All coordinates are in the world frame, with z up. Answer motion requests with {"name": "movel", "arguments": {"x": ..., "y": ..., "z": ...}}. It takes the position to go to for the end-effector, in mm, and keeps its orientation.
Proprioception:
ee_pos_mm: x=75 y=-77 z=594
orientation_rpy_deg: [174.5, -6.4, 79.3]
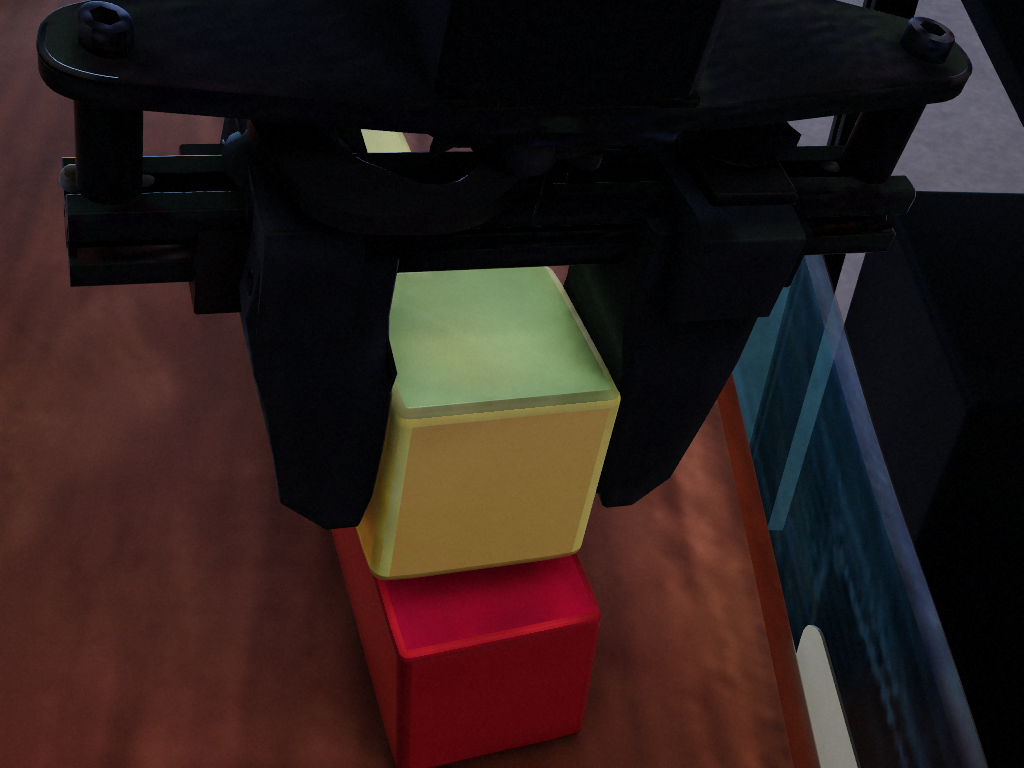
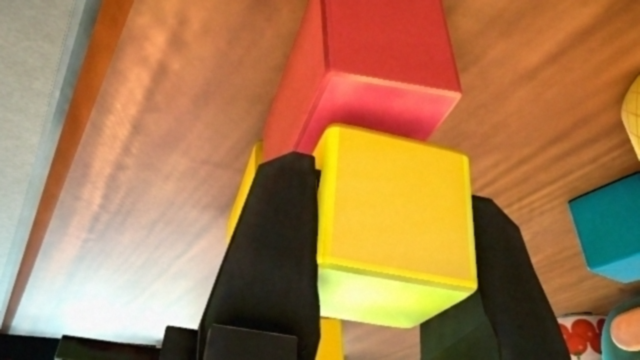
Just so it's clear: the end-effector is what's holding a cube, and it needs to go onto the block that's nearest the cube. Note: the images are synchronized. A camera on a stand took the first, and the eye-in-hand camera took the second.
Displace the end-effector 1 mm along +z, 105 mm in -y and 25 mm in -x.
{"name": "movel", "arguments": {"x": 50, "y": -182, "z": 595}}
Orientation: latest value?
[174.5, -6.4, 79.3]
